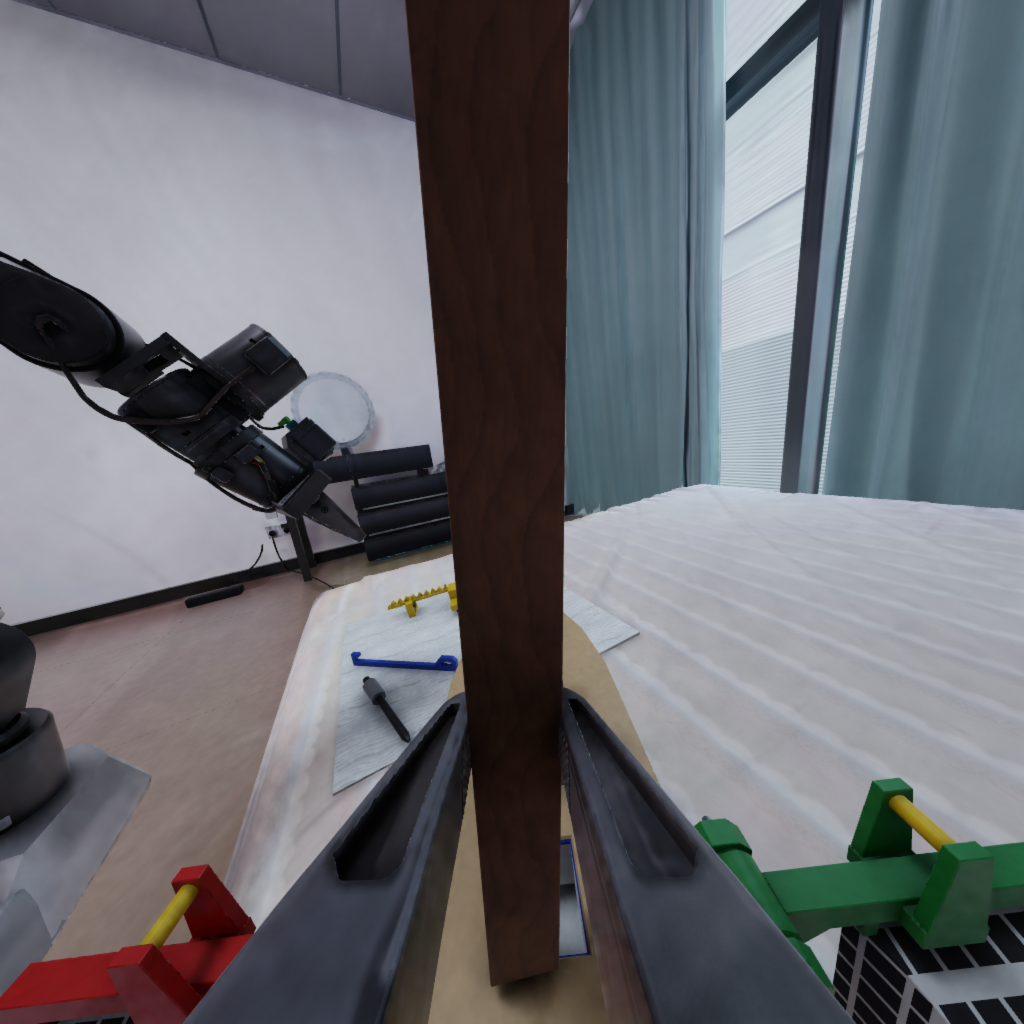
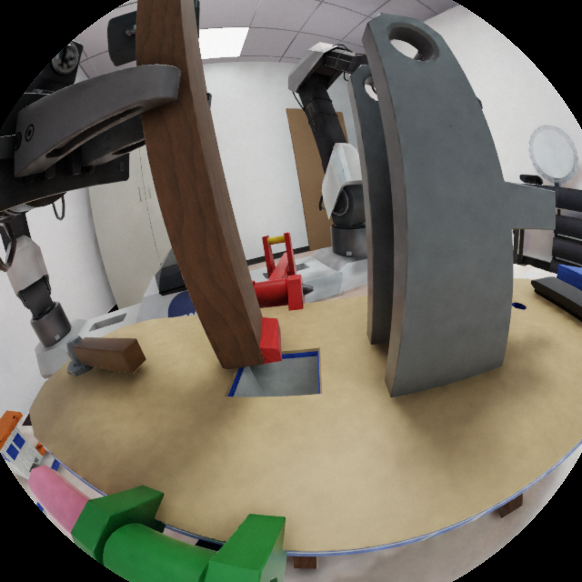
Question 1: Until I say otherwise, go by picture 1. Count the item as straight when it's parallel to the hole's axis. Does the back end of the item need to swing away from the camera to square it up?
Yes
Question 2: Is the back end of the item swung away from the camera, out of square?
No
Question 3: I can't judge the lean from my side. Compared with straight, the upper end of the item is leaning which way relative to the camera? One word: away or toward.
toward
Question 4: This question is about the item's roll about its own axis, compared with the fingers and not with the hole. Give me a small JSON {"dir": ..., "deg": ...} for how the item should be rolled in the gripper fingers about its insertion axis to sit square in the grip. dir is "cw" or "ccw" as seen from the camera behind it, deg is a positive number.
{"dir": "cw", "deg": 8}
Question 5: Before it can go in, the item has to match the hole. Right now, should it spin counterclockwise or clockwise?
clockwise
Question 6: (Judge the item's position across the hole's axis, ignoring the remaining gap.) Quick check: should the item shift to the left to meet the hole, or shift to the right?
It should shift to the right.
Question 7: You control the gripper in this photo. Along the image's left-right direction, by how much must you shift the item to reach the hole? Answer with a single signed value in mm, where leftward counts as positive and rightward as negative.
-12.3 mm
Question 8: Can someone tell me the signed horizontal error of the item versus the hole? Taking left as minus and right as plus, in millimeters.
-12.3 mm
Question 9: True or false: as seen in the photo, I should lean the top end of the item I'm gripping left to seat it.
True
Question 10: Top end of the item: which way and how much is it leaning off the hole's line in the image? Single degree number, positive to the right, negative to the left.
5°
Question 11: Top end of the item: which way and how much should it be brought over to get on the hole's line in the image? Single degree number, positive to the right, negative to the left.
-5°
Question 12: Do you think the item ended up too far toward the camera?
Yes
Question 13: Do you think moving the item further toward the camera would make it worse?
Yes
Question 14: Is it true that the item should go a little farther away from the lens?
Yes
